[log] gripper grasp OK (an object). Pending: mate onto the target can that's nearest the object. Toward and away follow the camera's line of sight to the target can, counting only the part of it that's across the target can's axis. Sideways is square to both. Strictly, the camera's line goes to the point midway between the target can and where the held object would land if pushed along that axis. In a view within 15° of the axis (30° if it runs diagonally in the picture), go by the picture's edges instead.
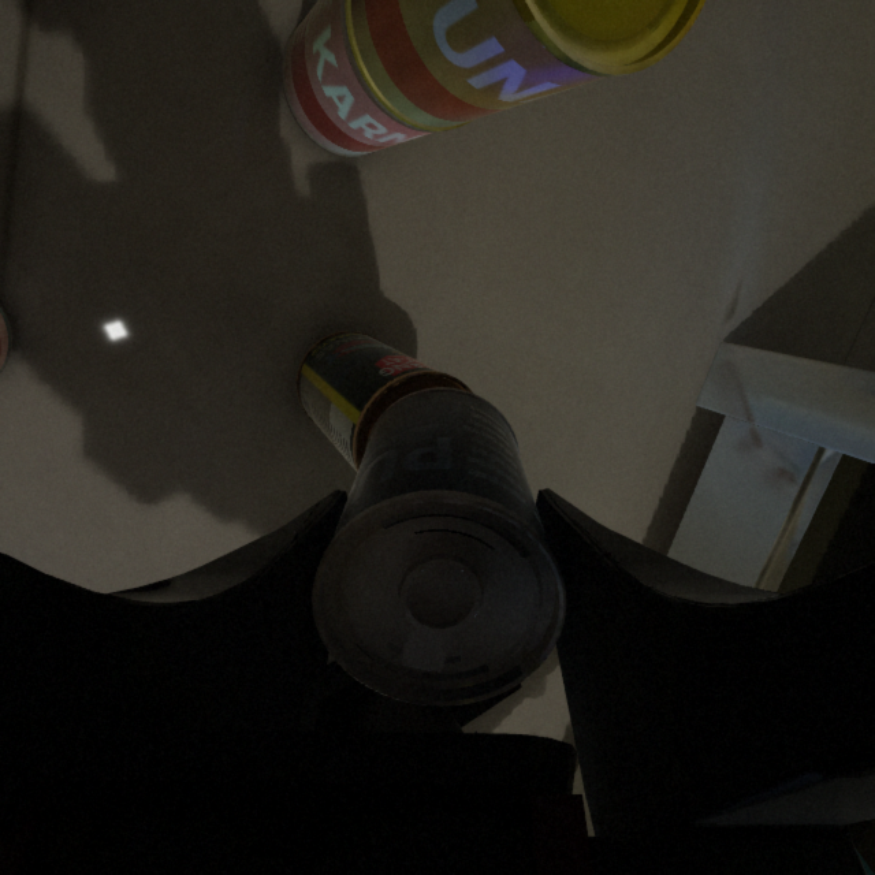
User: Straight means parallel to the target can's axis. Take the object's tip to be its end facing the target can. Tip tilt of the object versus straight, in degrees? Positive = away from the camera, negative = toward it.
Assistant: +22°
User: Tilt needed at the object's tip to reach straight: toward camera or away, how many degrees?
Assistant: Toward, 22°
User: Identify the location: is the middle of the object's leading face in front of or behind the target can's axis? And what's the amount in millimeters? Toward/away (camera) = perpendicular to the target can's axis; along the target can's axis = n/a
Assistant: 2.0 mm behind
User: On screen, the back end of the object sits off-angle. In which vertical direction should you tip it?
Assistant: Up
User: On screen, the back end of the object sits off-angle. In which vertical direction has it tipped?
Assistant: Down
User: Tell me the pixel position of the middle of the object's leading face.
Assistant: [442, 461]
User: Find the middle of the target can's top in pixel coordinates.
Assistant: [423, 442]
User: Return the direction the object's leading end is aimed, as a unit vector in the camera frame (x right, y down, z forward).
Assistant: [0.02, -0.35, 0.94]
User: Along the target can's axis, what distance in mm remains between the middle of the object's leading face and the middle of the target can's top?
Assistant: 14.1 mm
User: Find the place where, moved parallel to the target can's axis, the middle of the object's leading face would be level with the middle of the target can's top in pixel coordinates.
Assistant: [424, 447]
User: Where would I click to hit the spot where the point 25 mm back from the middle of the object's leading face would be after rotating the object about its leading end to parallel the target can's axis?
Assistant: [479, 491]
